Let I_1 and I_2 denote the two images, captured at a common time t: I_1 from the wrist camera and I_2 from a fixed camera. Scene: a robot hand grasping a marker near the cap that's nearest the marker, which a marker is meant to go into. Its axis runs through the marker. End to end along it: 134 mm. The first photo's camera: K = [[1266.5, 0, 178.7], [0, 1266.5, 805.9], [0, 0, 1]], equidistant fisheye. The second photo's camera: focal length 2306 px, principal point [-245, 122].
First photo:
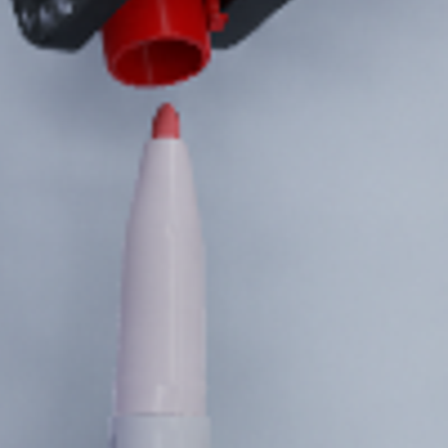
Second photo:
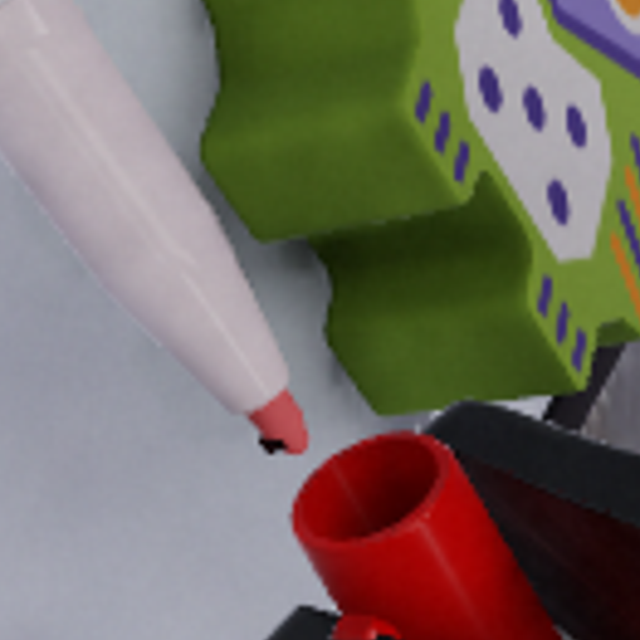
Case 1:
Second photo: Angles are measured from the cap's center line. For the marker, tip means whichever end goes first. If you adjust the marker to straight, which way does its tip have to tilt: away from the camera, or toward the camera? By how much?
Away from the camera, 16 degrees
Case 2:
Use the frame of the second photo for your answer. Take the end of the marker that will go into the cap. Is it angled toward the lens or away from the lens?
Toward the lens
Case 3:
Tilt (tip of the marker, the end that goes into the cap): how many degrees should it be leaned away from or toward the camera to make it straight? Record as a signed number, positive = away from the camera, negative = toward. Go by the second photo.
16°
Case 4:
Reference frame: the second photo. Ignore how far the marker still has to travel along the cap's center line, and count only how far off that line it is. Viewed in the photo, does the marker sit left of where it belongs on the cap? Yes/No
Yes
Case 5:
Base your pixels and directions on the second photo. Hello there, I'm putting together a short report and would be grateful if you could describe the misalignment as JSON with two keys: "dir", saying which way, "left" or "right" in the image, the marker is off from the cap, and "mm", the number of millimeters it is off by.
{"dir": "left", "mm": 2.4}
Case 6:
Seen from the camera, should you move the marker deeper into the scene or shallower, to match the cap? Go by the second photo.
Shallower
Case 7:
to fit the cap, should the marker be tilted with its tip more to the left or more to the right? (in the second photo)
left
